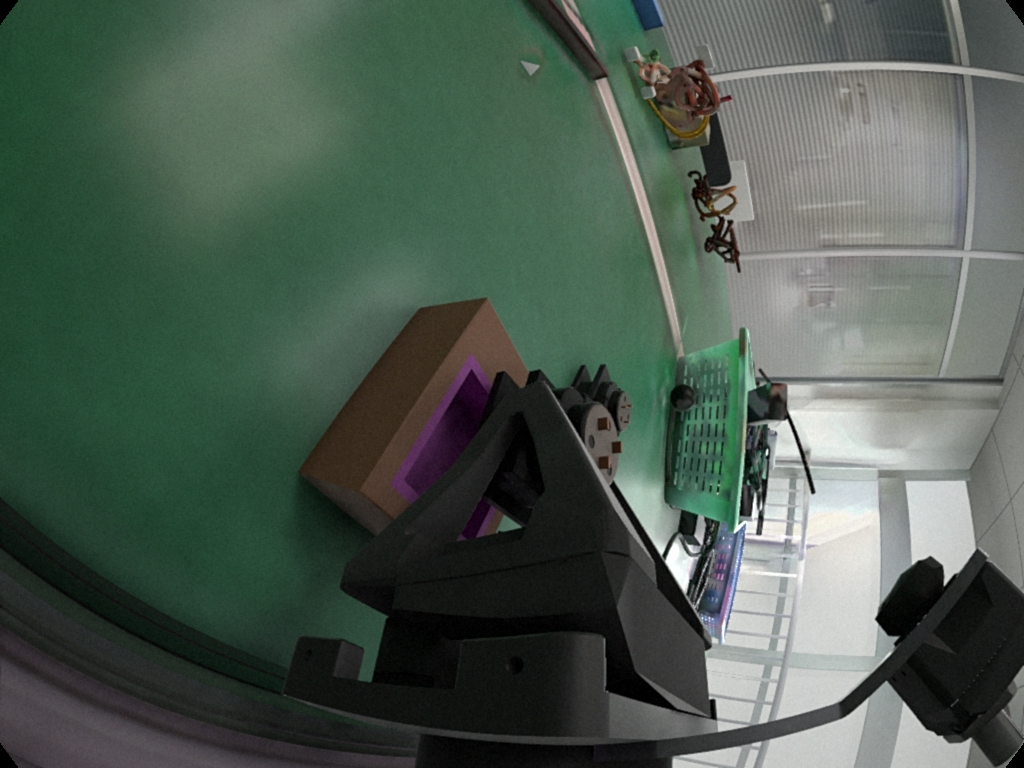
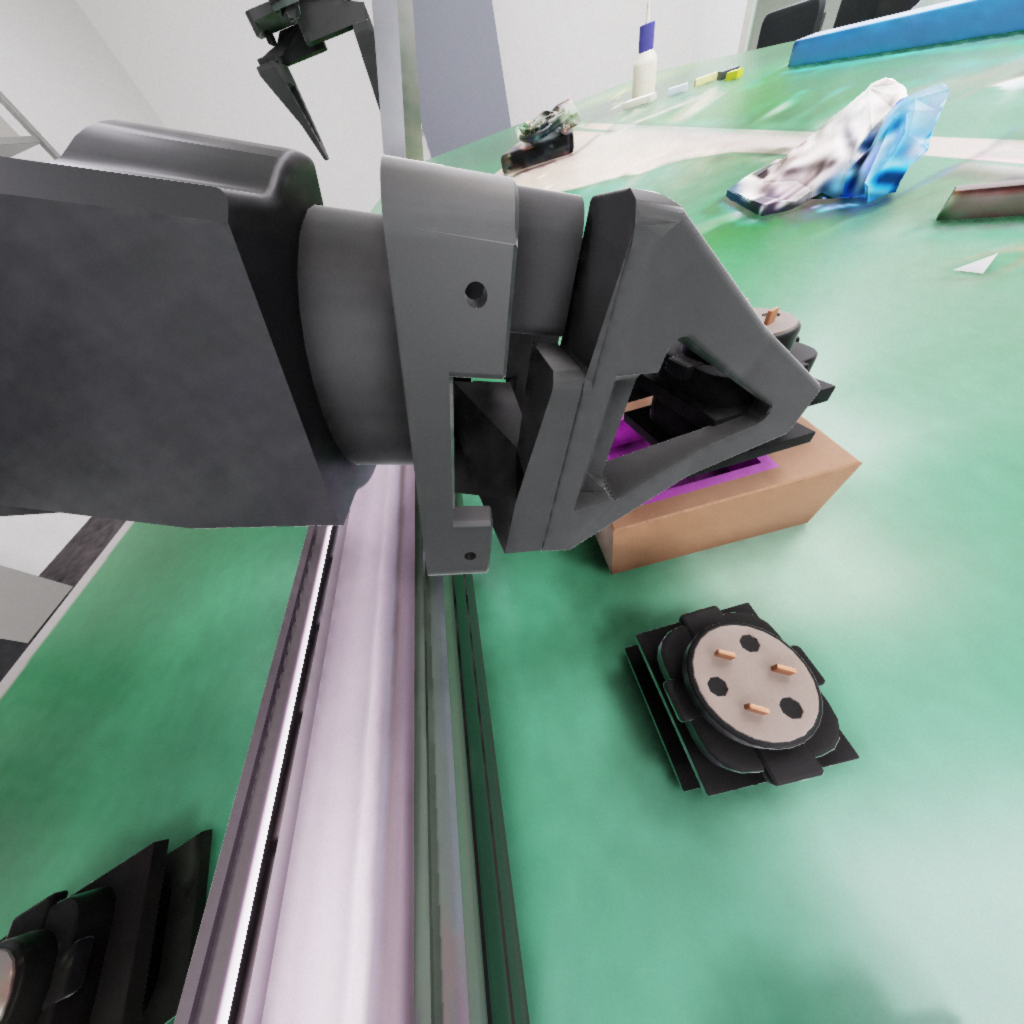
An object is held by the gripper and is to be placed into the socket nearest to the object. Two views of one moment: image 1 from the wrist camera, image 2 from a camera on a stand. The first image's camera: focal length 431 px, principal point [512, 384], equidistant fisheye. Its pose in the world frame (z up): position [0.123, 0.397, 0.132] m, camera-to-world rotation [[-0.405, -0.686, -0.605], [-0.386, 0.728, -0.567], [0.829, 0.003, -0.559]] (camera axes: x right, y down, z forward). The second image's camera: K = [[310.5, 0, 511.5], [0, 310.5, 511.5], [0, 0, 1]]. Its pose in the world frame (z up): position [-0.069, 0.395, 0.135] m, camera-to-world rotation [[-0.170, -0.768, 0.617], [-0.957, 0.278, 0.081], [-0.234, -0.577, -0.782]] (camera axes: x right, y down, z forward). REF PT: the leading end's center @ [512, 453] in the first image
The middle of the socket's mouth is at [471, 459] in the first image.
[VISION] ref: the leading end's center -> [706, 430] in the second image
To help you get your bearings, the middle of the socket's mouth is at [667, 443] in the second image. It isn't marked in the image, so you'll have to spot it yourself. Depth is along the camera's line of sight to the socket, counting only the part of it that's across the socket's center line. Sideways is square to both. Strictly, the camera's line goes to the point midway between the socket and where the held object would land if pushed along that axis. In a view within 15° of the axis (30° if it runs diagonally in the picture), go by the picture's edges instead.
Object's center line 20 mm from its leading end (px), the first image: [560, 449]
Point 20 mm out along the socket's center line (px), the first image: [519, 466]
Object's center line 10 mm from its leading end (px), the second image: [714, 404]
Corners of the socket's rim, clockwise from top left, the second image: [594, 428], [696, 397], [761, 462], [633, 499]
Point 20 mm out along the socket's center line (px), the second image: [676, 401]
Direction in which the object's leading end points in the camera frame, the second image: [0.15, 0.70, 0.70]
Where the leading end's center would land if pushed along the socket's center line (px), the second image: [699, 449]
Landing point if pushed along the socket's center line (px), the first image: [491, 451]
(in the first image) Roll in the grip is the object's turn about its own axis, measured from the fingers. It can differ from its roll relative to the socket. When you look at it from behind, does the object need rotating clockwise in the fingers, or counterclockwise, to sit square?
clockwise
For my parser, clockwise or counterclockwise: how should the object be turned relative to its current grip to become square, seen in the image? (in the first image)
clockwise
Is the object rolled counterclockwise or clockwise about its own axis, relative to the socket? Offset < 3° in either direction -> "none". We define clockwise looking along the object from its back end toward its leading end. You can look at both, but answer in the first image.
Counterclockwise
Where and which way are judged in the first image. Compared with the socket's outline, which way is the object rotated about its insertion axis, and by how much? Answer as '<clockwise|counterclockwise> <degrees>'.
counterclockwise 6
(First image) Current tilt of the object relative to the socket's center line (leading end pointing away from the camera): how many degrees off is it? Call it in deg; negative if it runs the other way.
3
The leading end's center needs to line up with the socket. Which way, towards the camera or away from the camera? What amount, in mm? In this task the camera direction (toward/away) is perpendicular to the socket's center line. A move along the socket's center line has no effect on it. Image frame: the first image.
11 mm towards
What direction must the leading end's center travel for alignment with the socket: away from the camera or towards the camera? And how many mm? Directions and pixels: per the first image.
11 mm towards
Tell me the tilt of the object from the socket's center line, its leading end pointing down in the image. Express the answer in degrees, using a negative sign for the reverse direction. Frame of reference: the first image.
9
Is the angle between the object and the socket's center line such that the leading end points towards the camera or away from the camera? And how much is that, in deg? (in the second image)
10° towards
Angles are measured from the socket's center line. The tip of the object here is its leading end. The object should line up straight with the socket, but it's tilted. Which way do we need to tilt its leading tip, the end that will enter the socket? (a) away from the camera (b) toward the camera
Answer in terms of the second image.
a
